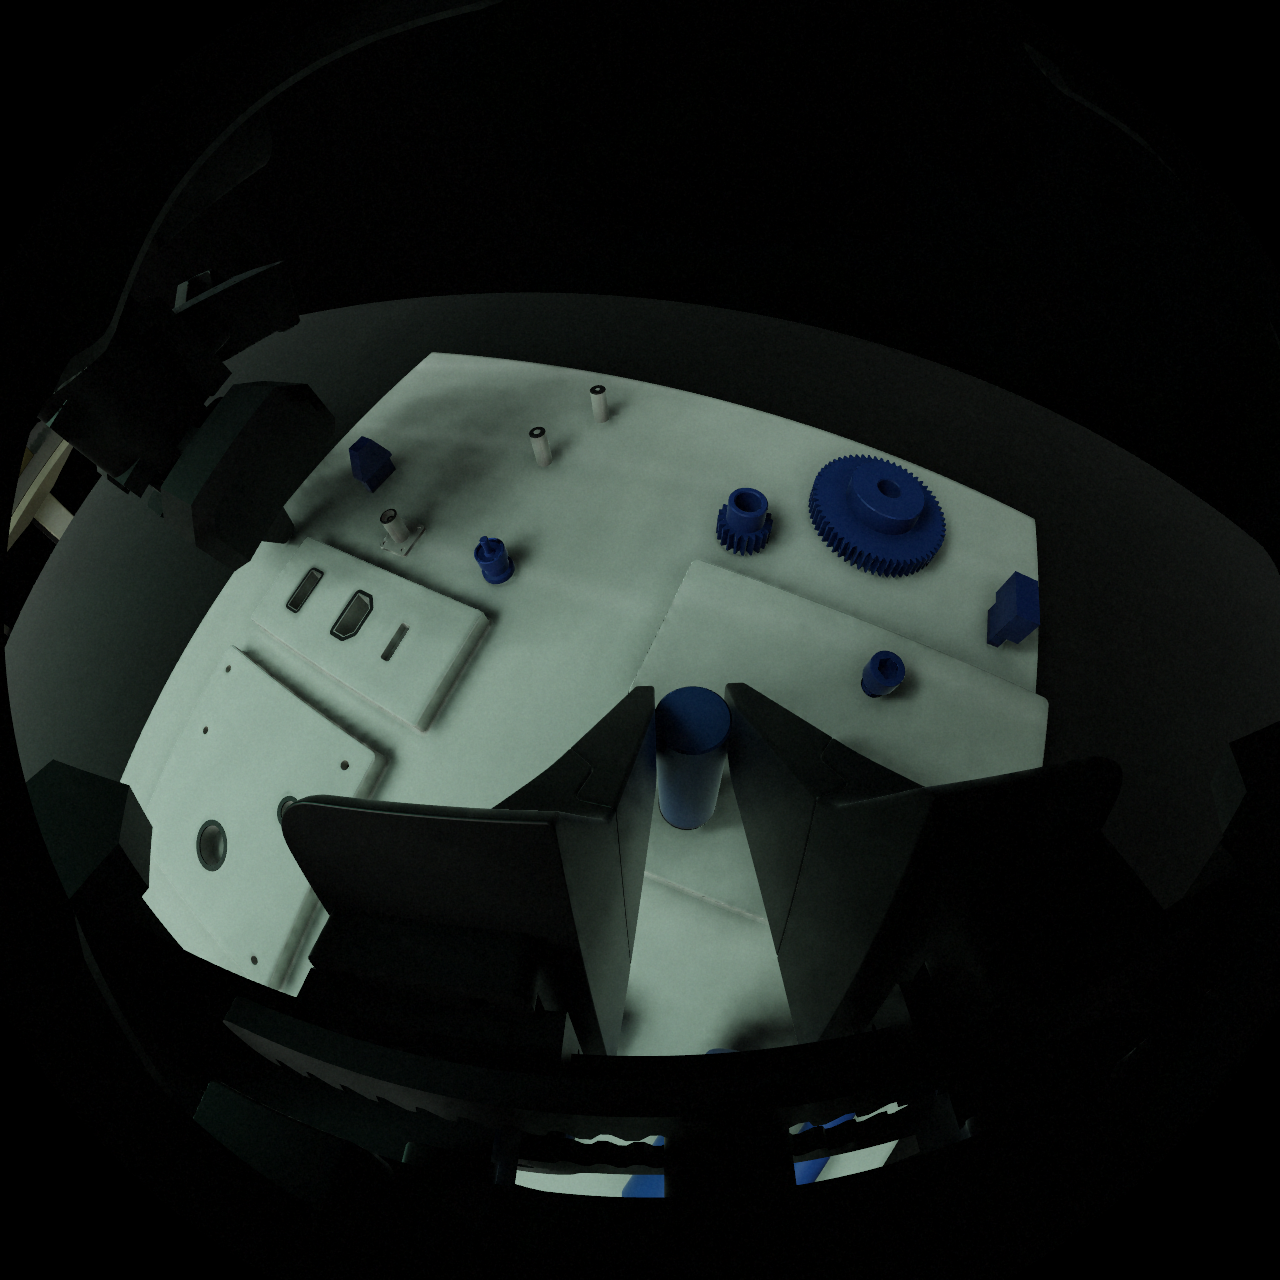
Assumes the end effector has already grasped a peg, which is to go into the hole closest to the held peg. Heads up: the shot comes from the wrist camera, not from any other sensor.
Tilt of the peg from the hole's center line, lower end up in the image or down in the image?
down

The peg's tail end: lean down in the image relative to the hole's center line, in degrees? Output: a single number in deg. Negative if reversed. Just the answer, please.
-12

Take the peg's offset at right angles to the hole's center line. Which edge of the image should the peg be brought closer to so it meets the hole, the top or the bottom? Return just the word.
top

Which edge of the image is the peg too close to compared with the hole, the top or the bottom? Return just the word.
bottom

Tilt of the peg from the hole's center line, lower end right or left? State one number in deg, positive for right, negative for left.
0

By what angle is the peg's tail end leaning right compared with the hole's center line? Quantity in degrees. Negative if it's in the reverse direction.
0

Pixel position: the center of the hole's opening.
[687, 801]

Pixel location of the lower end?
[687, 803]

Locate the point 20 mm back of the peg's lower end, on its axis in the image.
[689, 775]

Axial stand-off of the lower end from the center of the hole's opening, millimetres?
Can't tell exactly from nearly end-on: probably 0 to 11 mm. A look from the side would help.

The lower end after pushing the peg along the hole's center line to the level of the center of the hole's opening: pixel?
[686, 806]

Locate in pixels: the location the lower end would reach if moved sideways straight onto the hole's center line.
[688, 798]
